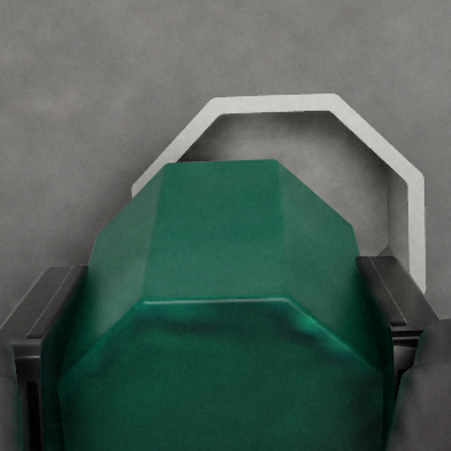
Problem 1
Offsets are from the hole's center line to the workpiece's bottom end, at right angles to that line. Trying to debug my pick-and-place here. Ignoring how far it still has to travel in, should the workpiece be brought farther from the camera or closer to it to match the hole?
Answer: Closer

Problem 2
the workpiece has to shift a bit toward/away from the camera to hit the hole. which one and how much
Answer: toward, 3.8 mm

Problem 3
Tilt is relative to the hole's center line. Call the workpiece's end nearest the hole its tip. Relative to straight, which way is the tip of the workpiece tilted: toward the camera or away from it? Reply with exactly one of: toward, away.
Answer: toward

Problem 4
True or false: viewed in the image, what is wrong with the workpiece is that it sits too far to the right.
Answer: False

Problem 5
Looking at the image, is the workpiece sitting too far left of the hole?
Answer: Yes
